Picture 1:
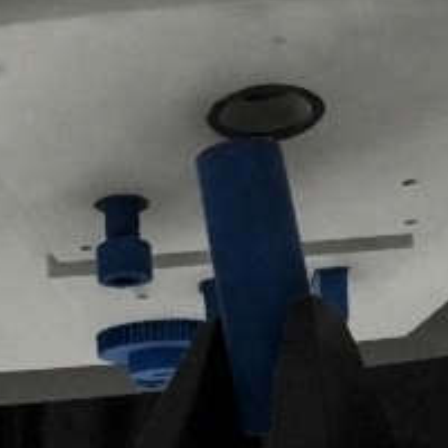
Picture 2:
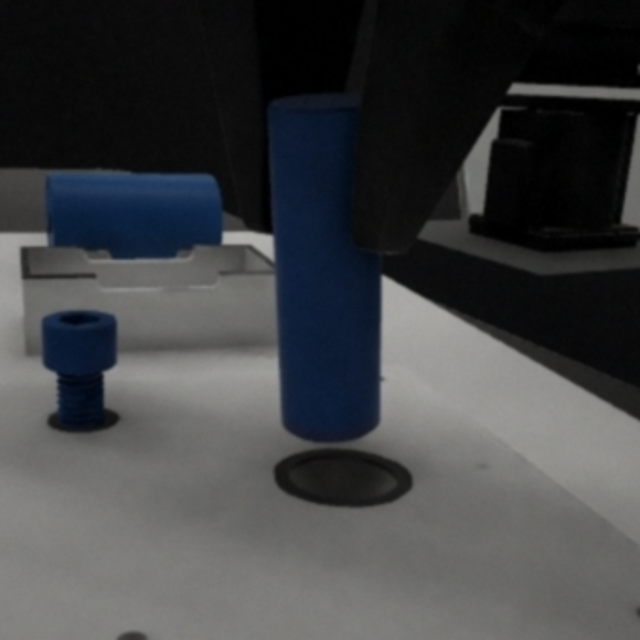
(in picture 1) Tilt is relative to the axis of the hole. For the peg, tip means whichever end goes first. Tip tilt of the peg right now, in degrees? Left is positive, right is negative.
+4°
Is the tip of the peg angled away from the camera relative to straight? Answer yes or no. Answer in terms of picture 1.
no
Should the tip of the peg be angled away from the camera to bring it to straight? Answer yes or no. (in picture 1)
yes
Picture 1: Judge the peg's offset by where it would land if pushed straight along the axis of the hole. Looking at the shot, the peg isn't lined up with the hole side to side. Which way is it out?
Left
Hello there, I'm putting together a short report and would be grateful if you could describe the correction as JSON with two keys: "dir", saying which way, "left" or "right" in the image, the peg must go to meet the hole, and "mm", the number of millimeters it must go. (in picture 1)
{"dir": "right", "mm": 5.8}
